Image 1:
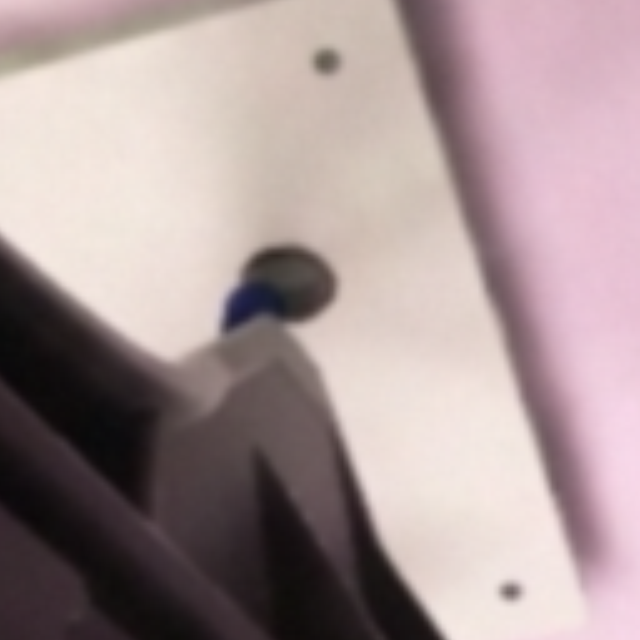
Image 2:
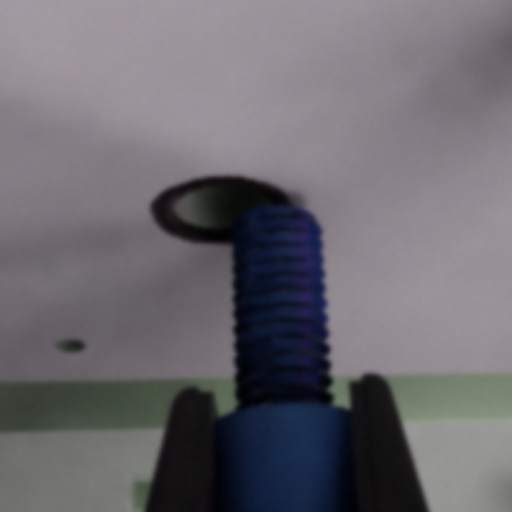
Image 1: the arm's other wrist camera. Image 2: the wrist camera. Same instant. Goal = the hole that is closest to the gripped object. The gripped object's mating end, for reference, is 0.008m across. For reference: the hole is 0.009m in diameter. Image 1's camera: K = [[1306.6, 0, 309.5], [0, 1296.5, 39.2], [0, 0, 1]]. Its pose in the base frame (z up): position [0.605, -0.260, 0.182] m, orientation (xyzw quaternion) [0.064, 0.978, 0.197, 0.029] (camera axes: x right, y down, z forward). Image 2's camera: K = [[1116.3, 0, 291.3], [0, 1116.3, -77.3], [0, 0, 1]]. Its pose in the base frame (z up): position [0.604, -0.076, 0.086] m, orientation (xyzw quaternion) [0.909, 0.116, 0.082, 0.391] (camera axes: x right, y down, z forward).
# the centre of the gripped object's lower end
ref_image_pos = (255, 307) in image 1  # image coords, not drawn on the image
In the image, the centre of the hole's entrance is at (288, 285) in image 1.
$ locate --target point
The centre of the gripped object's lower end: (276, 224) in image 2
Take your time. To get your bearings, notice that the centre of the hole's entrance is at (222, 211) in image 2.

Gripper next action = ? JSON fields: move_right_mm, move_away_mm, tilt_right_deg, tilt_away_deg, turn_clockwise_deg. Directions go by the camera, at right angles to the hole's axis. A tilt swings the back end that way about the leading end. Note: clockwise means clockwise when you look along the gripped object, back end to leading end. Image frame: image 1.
{"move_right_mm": 4.0, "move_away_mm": -2.7, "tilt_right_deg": 1, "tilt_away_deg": 3, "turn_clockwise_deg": 0}

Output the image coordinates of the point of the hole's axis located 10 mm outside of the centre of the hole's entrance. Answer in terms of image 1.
(284, 329)

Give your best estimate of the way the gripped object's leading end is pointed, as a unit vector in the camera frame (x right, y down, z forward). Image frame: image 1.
[0.05, -0.34, 0.94]

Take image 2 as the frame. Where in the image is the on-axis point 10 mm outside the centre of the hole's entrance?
(224, 319)

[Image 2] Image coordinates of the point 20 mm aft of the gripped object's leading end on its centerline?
(287, 466)

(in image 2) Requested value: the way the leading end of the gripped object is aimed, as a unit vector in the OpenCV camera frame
[-0.05, -0.77, 0.64]

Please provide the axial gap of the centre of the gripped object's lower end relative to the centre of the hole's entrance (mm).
1.8 mm

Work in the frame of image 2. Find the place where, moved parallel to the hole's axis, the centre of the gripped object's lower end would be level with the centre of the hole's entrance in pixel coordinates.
(275, 206)

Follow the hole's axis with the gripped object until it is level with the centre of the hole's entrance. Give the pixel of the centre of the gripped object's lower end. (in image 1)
(256, 299)

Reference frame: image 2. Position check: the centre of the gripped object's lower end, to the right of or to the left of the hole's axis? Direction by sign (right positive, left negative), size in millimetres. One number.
4.8
